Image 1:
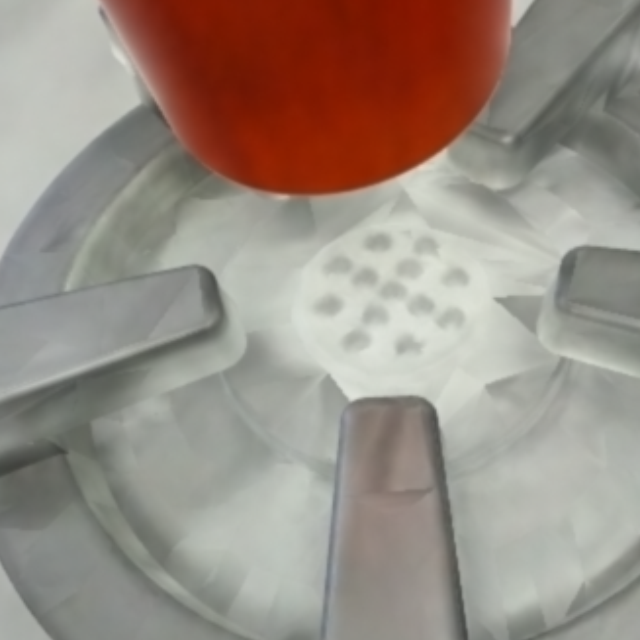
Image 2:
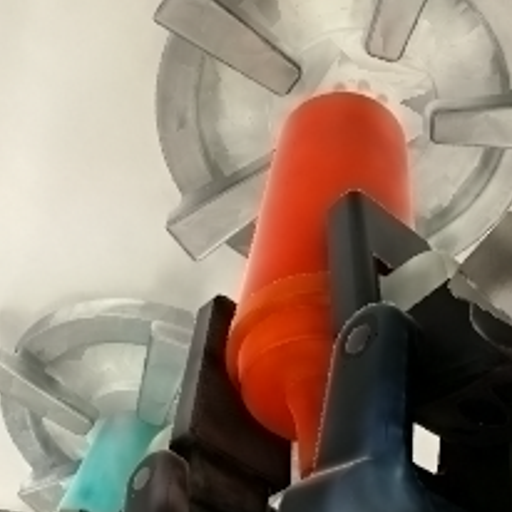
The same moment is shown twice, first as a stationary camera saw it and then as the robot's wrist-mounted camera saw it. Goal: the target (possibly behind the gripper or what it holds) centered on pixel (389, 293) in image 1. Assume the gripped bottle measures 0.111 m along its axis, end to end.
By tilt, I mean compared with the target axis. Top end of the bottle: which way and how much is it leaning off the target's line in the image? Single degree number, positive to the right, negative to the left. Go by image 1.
-4°

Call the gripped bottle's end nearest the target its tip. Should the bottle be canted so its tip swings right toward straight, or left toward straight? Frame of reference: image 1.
Left

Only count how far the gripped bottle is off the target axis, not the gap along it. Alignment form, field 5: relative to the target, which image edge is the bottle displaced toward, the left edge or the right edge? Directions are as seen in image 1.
Left edge

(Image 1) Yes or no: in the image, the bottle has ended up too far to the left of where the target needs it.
Yes

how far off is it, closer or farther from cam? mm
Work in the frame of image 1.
farther, 4.2 mm

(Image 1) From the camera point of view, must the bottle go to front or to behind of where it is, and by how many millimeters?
To front, 4.2 mm

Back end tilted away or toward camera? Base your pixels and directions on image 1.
toward

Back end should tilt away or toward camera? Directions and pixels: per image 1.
away

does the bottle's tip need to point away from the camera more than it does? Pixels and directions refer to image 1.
no
